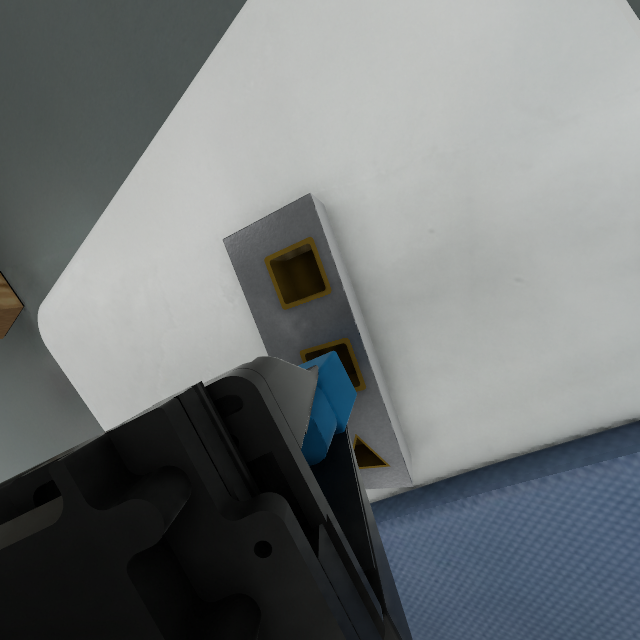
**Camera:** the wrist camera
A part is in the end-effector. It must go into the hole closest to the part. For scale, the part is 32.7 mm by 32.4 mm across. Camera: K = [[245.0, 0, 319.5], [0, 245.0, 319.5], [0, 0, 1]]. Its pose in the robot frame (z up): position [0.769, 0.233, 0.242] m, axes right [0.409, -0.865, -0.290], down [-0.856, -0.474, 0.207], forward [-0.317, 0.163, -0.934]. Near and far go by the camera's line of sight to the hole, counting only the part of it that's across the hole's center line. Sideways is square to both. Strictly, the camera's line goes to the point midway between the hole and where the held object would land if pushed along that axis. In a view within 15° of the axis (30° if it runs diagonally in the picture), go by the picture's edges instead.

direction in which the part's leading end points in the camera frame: [0.29, -0.19, 0.94]
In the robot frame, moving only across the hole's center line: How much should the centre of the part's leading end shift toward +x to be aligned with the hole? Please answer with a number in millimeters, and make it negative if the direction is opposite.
-2.5
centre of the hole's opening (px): [331, 369]
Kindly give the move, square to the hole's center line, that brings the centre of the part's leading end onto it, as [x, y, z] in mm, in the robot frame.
[-2.5, 0.1, 0.0]
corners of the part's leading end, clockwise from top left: [293, 367], [335, 349], [358, 395], [315, 410]
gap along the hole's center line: 23.5 mm
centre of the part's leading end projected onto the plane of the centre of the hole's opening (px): [333, 367]
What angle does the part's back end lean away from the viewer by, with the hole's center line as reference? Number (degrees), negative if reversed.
-1
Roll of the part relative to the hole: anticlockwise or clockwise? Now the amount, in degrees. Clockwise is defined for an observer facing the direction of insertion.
anticlockwise, 7 degrees
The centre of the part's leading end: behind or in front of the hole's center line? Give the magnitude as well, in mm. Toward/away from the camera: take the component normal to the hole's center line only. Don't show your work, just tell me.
in front, 2.5 mm
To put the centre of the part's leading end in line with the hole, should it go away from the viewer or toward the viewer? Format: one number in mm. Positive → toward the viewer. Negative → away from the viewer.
-2.5
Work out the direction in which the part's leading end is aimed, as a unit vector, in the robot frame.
[-0.02, -0.01, -1.00]
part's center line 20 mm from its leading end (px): [315, 395]
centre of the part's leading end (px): [324, 381]
